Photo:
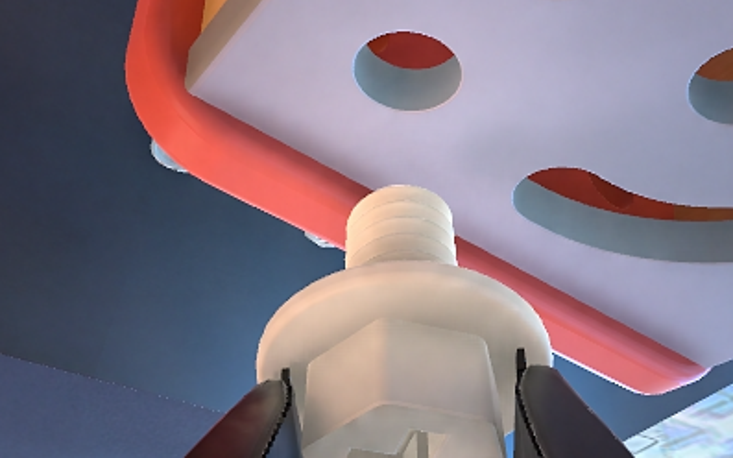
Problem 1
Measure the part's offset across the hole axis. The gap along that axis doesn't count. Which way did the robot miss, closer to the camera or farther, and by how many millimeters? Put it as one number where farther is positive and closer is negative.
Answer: +8.5 mm
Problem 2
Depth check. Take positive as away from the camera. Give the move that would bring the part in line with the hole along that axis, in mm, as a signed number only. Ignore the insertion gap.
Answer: -8.5
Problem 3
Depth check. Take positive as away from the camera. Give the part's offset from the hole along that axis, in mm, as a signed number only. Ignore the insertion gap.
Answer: +8.5
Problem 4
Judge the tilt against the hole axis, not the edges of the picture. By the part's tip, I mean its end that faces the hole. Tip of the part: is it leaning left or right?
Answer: Left.
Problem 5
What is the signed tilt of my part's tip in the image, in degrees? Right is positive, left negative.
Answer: -5°
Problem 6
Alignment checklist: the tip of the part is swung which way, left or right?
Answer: left
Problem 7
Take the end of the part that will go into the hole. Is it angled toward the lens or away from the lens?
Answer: Away from the lens
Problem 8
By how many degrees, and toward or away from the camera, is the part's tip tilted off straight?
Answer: 12 degrees, away from the camera.
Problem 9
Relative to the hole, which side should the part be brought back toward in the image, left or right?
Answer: Left
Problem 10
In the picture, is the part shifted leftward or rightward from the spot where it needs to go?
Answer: It's shifted rightward.
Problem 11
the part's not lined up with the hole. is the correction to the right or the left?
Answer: to the left
